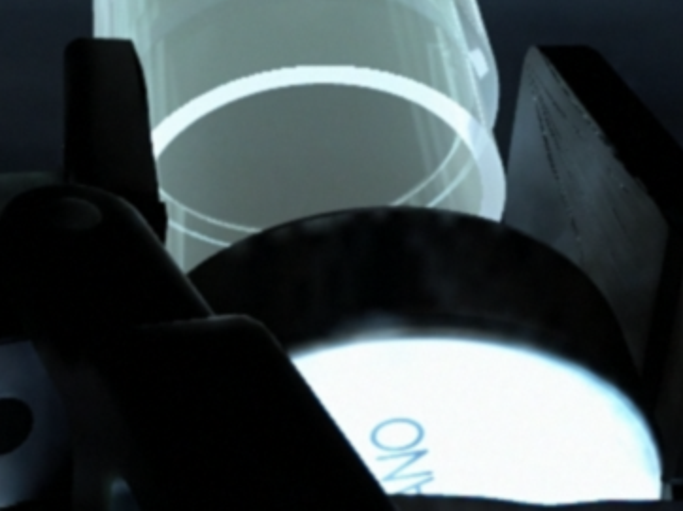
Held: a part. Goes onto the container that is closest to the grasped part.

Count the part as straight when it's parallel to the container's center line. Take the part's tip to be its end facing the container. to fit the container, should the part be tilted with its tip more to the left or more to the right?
right
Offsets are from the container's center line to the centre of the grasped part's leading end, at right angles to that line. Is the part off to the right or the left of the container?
It's off to the right.
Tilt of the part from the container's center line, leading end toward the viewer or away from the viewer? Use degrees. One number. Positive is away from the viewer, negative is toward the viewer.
2
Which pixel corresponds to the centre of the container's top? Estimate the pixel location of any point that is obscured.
(309, 209)
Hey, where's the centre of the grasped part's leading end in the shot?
(367, 384)
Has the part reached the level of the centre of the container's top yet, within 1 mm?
no
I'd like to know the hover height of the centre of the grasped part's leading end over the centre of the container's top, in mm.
21.9
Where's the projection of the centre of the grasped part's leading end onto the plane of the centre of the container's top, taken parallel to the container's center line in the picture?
(338, 206)
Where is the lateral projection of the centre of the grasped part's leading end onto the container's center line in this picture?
(335, 387)
